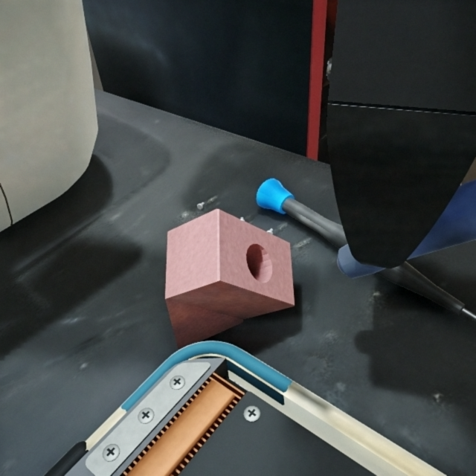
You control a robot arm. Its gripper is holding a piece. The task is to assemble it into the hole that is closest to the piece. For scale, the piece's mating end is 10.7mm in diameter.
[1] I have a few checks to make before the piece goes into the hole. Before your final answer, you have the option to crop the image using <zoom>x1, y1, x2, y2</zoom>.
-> <zoom>130, 130, 420, 420</zoom>
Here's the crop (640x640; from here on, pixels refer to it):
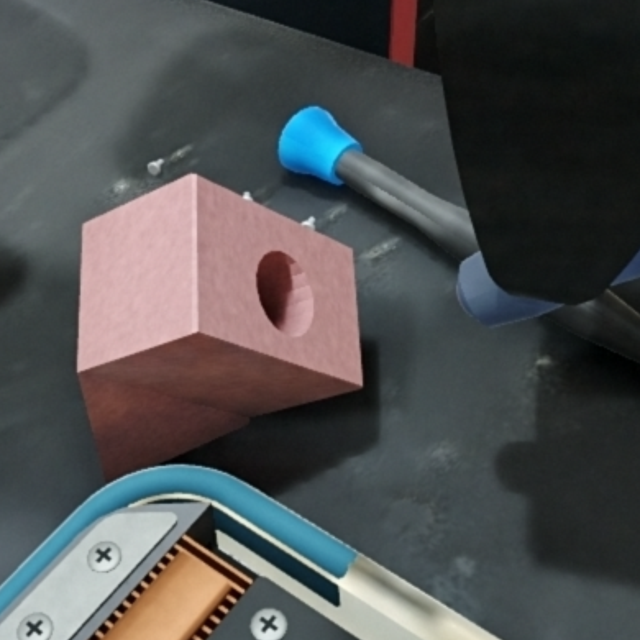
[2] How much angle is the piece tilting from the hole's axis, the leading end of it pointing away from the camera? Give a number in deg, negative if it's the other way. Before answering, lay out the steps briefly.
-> If it were straight, the piece would be seen about 63° from end-on
It's seen about 68° from end-on
Its rear end leans 68 - 63 = 5° farther from the camera, so its leading end points closer to the camera
=> -5
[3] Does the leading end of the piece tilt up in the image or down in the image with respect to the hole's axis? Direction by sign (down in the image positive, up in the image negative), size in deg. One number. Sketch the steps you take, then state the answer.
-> Leading end at [465, 299]
10 mm back along its center line: [534, 270]
If it were straight, that would be at [534, 278]
The difference has a component of 7.4 px up in the image
At about 8.02 px/mm, that's 7.4 / 8.02 = 0.9 mm
Its rear end leans asin(0.9 / 10) = 5° that way, so its leading end points down in the image
=> 5
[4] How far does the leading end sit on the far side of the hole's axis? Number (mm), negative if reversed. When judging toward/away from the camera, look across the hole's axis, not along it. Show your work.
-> Leading end at [465, 299], hole at [285, 293]
Gap along the axis ≈ 26.0 mm
Pushed straight in, it lands at [309, 345]
Its miss has a component of 6.8 px farther from the camera
Scale that way ≈ 4.0 px/mm
Offset = 6.8 / 4.0 = 1.7 mm
=> 1.7
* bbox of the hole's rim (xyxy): [256, 250, 313, 336]
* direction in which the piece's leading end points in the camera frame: [-0.75, 0.39, 0.53]
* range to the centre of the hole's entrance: 15.4 cm
